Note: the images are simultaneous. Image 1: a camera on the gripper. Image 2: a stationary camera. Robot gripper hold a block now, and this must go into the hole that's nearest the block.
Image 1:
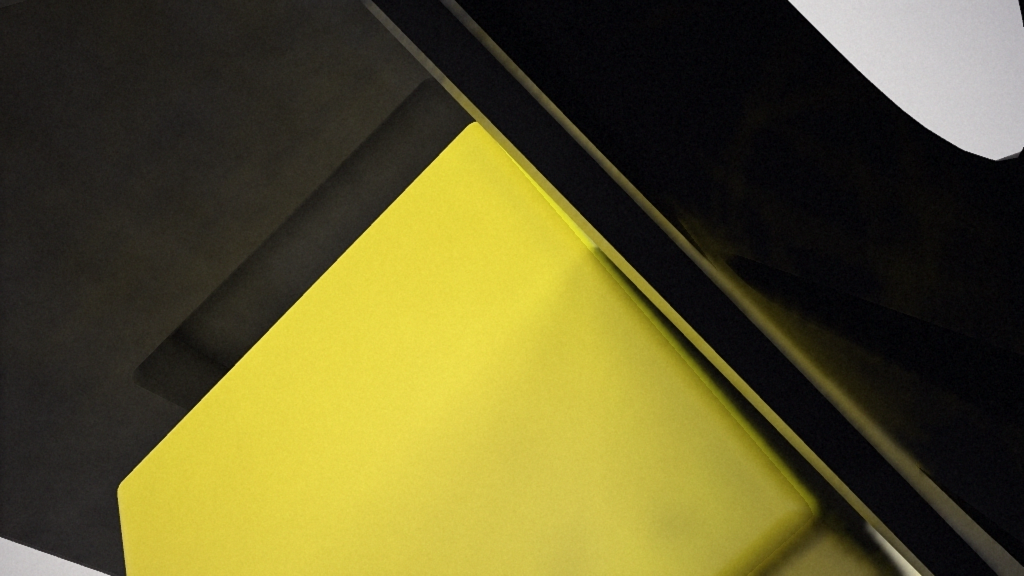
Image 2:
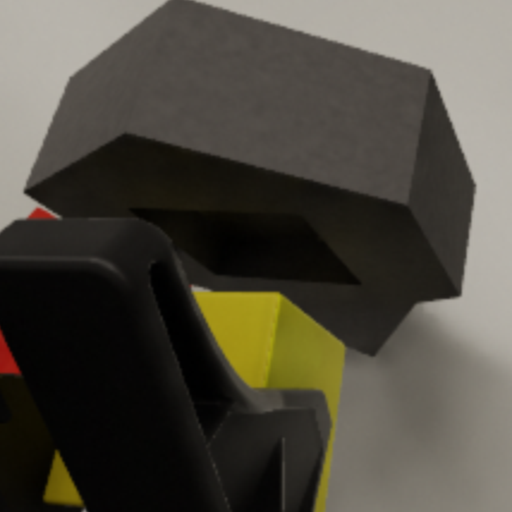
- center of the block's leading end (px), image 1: [453, 410]
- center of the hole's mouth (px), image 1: [421, 335]
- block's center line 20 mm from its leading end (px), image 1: [527, 548]
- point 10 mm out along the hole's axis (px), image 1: [442, 384]
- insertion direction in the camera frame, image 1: [-0.32, -0.57, 0.75]
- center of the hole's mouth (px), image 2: [252, 249]
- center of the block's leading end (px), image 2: [231, 318]
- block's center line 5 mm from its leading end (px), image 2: [227, 337]
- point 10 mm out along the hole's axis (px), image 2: [243, 281]
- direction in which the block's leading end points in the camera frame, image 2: [0.09, -0.91, 0.41]
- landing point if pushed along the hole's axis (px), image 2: [252, 239]
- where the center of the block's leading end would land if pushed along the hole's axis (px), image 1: [401, 288]

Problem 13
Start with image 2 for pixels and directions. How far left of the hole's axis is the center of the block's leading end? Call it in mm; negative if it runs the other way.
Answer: 1

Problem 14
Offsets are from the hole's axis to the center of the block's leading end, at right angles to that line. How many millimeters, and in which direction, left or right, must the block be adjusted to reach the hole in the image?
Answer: 1 mm, right

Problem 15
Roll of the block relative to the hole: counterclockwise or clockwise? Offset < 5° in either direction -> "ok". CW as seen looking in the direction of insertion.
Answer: ok

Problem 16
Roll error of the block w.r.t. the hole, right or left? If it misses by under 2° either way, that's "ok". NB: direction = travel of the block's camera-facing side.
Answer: ok

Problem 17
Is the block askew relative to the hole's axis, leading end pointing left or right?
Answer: left

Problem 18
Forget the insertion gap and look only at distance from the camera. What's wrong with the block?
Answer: Too close to the camera.

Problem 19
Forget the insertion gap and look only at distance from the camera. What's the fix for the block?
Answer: Move it away from the camera.
